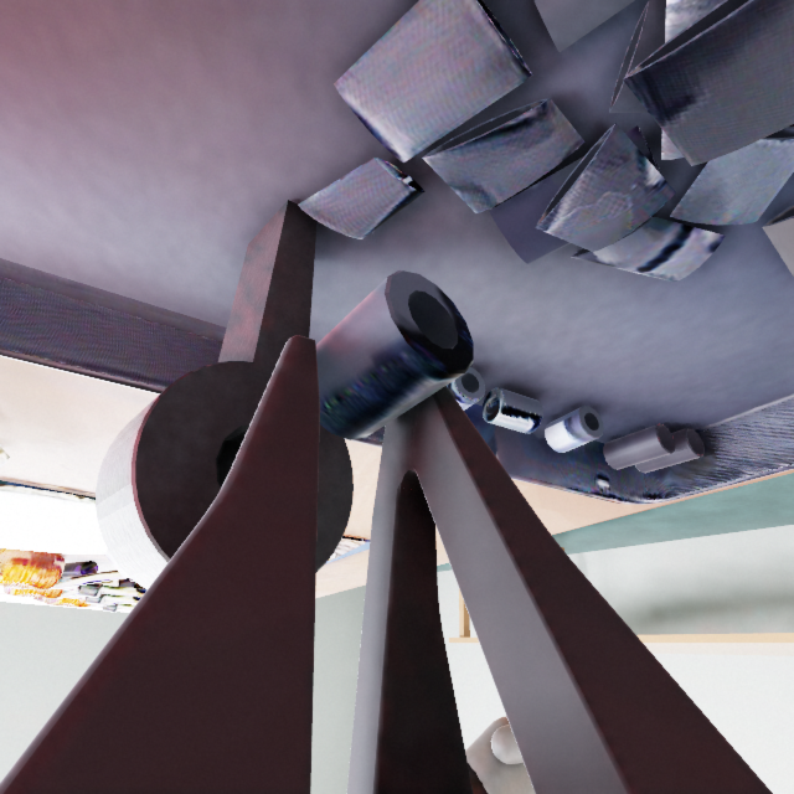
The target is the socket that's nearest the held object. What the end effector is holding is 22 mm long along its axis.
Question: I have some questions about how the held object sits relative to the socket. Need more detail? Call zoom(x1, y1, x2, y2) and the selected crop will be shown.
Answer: zoom(40, 170, 510, 640)
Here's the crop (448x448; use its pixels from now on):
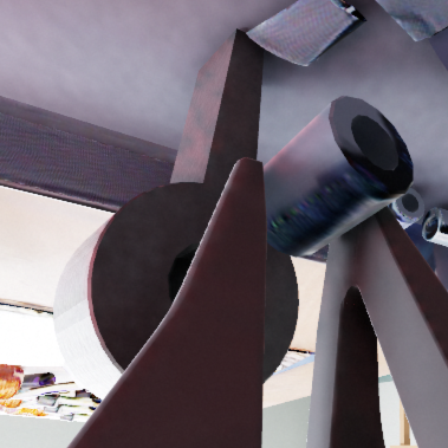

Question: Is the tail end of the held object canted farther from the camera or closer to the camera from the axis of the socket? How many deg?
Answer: Farther, 3°

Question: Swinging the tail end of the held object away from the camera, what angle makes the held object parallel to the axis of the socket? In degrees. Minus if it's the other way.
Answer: -3

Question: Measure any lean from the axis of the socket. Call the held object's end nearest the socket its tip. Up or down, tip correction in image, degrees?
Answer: Up 8°

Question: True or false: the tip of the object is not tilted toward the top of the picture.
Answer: True

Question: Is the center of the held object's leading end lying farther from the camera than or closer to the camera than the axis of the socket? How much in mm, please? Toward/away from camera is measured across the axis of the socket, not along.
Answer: Closer, 0.5 mm

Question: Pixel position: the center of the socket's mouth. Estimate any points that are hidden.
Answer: (211, 286)

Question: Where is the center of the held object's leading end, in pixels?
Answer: (284, 213)

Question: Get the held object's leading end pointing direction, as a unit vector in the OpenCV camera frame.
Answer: [-0.64, 0.46, 0.62]

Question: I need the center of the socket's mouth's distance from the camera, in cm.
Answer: 10.3 cm

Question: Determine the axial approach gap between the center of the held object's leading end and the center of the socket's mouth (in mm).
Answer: 31.1 mm

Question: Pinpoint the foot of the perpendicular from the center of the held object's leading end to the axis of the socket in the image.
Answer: (303, 245)

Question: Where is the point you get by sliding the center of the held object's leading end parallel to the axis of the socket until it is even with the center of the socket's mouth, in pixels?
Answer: (196, 261)
